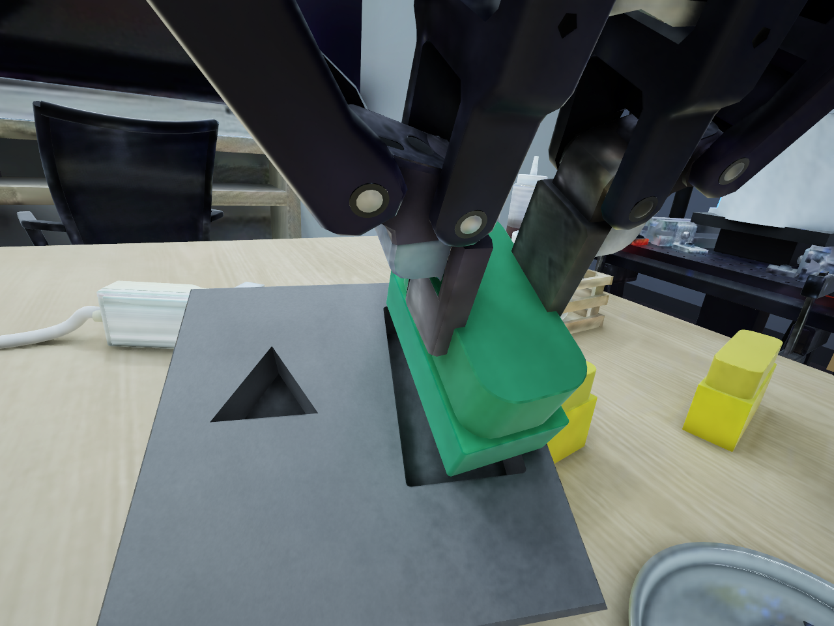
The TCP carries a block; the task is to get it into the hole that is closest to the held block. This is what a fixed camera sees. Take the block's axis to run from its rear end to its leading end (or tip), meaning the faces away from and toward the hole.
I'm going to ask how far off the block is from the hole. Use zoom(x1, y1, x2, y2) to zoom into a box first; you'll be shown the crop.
zoom(250, 210, 650, 610)
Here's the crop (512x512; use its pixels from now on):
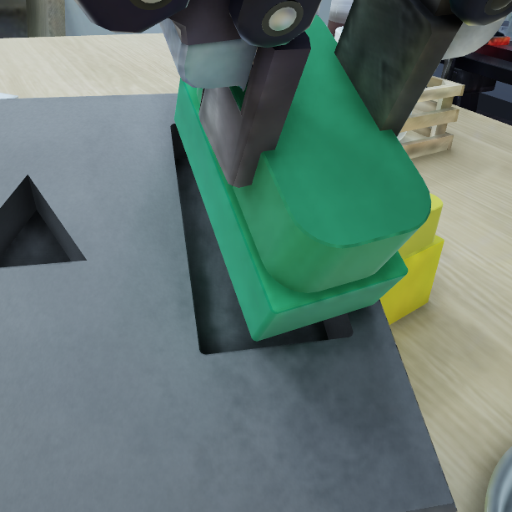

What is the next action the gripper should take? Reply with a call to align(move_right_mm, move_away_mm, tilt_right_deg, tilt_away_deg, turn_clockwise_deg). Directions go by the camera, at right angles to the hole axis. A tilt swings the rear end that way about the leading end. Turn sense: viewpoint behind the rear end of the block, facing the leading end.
align(-2.8, -2.0, -4, 3, 10)
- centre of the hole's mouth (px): (250, 216)
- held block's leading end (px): (265, 201)
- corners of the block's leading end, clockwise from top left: (172, 116), (275, 99), (377, 304), (253, 342)
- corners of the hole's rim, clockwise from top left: (169, 123), (285, 118), (355, 336), (200, 355)
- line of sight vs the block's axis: 33°
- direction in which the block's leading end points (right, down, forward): [-0.15, 0.60, 0.79]
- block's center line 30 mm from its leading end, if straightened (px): (290, 121)
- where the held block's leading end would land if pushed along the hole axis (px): (262, 213)
